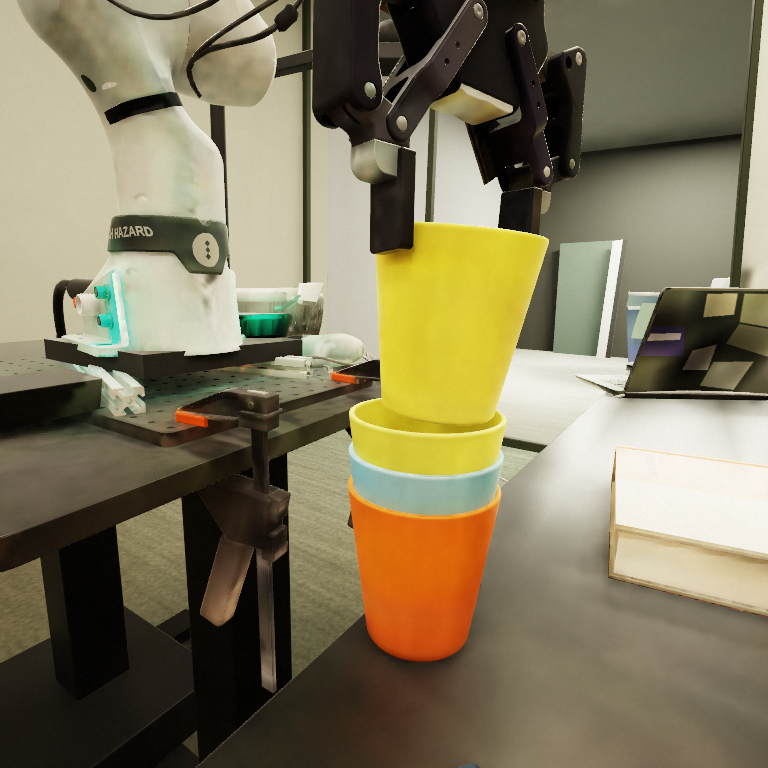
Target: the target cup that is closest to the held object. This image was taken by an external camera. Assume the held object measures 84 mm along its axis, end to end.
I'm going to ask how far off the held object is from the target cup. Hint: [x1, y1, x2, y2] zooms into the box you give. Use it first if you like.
[260, 140, 600, 480]
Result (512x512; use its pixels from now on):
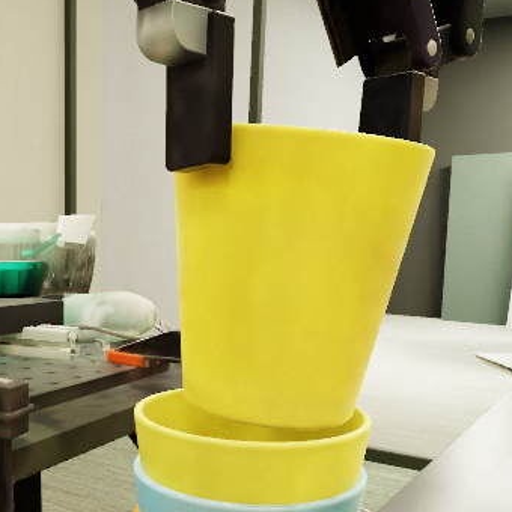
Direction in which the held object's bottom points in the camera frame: [-0.10, 0.97, 0.23]
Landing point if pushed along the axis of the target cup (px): [266, 413]
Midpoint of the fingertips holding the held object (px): [298, 211]
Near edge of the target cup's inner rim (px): [248, 441]
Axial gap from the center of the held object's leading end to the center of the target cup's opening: 3.0 mm
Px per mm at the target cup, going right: 3.0
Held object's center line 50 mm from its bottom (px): [285, 252]
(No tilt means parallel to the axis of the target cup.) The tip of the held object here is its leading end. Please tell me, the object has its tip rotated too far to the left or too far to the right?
Too far to the left.
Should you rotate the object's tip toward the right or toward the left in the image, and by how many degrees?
Toward the right, 4°
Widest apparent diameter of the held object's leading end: 169 px
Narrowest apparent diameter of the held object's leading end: 45 px
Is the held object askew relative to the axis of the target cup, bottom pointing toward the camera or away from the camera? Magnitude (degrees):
Away, 2°
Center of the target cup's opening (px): [251, 410]
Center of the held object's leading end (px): [266, 404]
